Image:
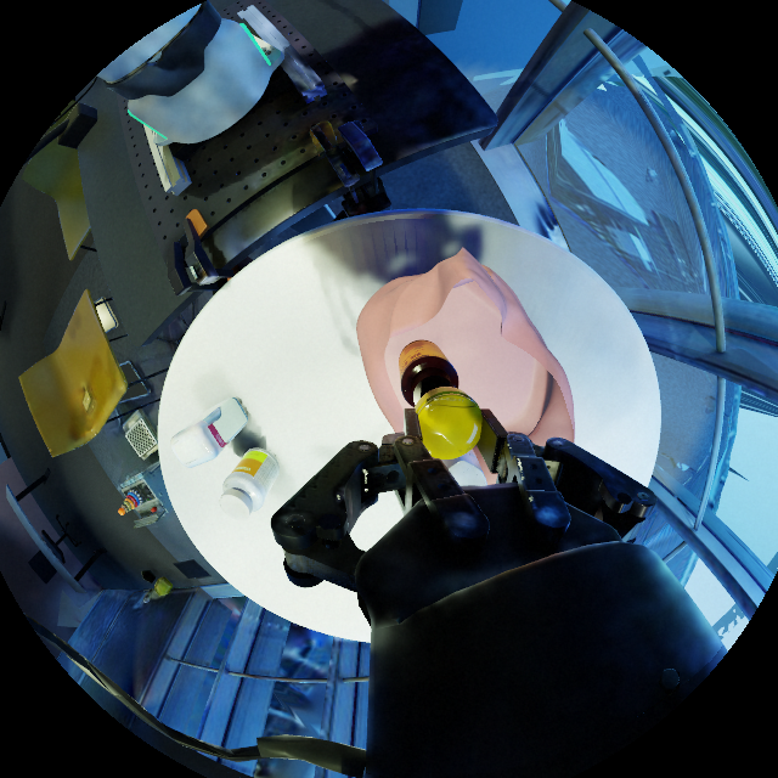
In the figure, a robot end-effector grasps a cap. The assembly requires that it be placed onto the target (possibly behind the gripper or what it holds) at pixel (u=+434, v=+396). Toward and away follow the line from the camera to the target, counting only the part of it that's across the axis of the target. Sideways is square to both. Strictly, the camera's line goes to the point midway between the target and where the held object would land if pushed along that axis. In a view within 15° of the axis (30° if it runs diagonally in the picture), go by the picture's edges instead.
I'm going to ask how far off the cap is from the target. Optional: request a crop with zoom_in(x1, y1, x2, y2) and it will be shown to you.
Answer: zoom_in(370, 320, 520, 470)
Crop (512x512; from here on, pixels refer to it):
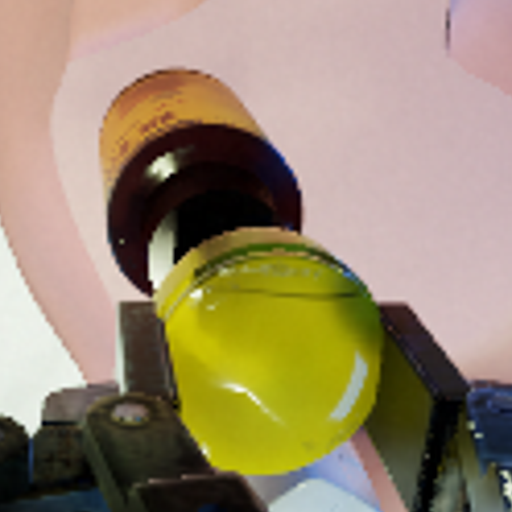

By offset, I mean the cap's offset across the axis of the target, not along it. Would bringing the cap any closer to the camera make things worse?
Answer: Yes

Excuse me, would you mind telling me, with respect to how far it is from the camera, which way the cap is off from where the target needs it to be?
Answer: Too near the camera
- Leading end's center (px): (255, 338)
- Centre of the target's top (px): (220, 259)
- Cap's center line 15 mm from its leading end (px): (273, 372)
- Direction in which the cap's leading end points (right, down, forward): [-0.01, -0.27, 0.96]
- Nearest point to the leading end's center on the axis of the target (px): (256, 356)
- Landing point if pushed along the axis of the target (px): (219, 244)
